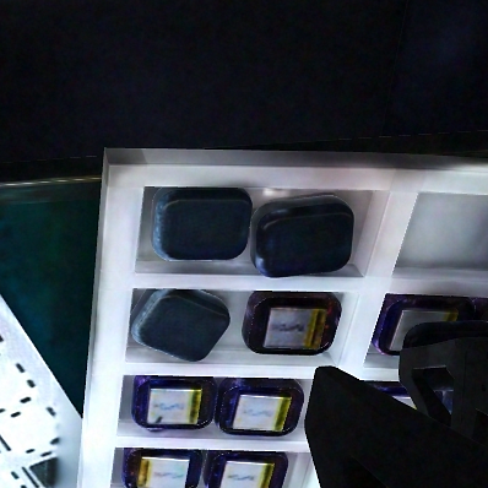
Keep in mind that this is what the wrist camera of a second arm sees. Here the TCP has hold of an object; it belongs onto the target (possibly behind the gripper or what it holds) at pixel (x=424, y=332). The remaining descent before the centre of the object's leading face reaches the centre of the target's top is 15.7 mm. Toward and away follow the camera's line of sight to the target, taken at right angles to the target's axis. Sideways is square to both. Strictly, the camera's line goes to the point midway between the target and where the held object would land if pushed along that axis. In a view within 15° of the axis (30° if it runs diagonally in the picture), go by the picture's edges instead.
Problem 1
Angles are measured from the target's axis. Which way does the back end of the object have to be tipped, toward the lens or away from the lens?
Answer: Away from the lens
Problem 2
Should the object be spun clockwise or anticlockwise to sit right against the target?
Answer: clockwise
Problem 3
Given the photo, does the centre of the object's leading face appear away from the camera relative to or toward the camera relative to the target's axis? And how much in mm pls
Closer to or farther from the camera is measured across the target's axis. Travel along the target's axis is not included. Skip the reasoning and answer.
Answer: away, 5.0 mm
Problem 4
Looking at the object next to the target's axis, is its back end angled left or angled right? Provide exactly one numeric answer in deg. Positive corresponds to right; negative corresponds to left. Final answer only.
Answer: +8
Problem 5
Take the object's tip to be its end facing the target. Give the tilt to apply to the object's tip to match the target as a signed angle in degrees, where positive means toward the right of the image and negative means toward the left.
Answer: +8°
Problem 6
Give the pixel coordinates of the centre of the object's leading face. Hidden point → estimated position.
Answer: [446, 356]
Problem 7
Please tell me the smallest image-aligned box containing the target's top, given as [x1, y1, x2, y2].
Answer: [388, 310, 460, 353]
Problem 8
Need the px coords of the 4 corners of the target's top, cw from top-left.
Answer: [403, 310], [460, 311], [444, 353], [388, 351]
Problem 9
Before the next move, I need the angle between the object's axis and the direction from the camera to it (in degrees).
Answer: 42°
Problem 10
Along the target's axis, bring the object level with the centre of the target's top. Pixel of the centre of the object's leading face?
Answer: [430, 337]
